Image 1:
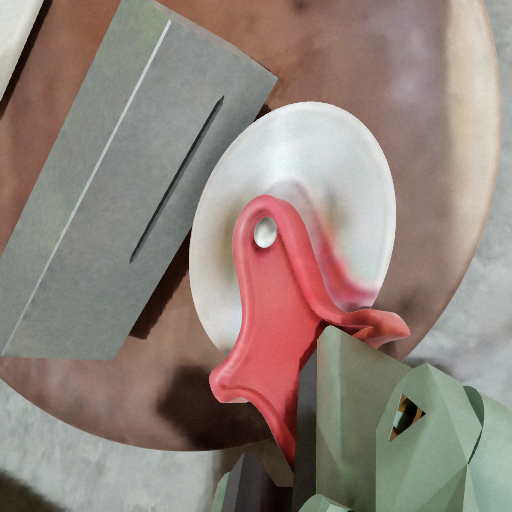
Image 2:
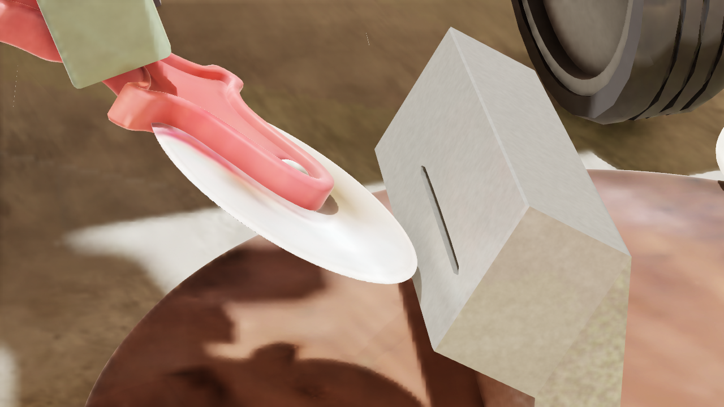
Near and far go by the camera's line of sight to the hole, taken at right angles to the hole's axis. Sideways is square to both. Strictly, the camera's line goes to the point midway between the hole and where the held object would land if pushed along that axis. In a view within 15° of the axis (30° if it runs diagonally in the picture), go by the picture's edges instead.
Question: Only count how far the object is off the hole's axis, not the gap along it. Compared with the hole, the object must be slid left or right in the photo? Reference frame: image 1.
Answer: Left
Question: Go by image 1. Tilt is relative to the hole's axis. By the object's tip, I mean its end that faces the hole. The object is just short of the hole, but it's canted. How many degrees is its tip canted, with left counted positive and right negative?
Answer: -2.9°
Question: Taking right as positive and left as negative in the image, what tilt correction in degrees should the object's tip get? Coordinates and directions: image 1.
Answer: -2.9°
